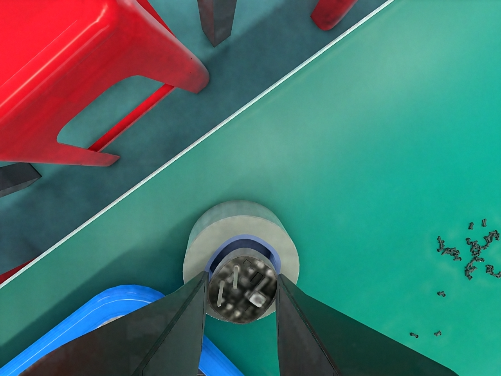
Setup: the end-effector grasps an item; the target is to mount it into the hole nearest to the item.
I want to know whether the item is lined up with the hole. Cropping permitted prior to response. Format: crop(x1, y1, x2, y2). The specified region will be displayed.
crop(180, 180, 340, 340)
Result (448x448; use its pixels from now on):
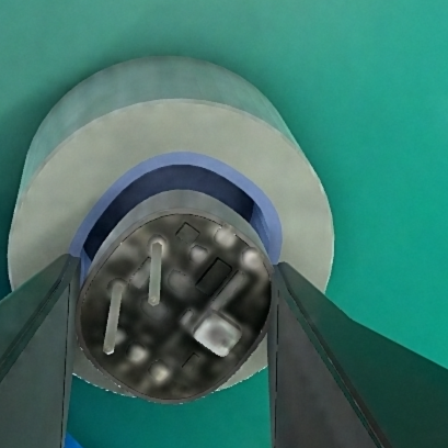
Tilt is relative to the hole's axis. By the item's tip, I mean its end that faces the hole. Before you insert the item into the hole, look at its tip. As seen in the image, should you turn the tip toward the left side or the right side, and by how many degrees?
The left side, 4 degrees
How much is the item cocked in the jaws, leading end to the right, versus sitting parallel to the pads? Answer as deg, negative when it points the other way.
0
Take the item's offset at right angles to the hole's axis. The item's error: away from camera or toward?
Away from the camera.
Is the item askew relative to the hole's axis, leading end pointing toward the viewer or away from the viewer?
away
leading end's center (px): (176, 275)
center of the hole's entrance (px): (174, 257)
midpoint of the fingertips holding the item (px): (174, 358)
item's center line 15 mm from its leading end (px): (176, 325)
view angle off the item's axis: 25°
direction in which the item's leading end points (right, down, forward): [-0.02, -0.14, 0.99]
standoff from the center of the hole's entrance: 4 mm
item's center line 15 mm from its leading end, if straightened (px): (186, 333)
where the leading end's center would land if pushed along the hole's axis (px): (174, 261)
